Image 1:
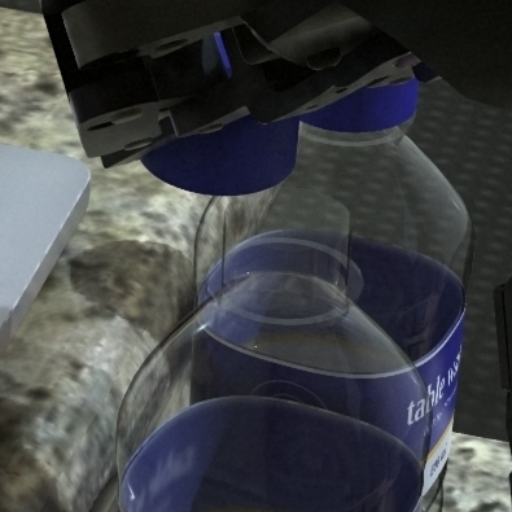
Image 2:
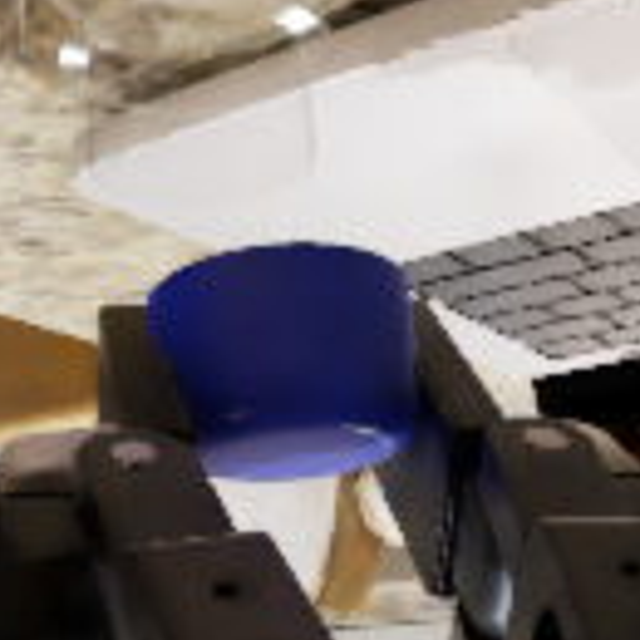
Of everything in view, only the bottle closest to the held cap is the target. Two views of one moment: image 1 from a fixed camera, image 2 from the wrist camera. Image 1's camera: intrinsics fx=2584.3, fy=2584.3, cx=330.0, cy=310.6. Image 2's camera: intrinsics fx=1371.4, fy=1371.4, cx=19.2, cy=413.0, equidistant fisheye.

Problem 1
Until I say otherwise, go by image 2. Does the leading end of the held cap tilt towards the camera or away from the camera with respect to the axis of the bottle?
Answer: away

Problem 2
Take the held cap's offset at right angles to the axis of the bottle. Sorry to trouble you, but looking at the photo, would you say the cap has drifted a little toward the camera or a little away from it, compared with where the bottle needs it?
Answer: away

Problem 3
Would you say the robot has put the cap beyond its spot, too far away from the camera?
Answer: Yes

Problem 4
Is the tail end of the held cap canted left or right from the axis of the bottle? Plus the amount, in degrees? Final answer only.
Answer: right, 1°

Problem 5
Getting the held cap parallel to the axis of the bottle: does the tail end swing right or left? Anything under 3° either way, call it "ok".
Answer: ok
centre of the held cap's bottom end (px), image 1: (216, 153)
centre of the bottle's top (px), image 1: (288, 218)
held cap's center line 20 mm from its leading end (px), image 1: (224, 65)
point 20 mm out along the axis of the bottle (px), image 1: (294, 128)
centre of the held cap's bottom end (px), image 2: (277, 294)
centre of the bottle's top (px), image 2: (203, 167)
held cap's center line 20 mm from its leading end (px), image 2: (291, 456)
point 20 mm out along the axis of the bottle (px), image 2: (213, 338)
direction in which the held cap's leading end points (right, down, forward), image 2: [-0.02, -0.95, 0.30]
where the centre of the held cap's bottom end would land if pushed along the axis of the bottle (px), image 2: (270, 206)
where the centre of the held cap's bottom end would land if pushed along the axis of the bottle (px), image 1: (214, 202)
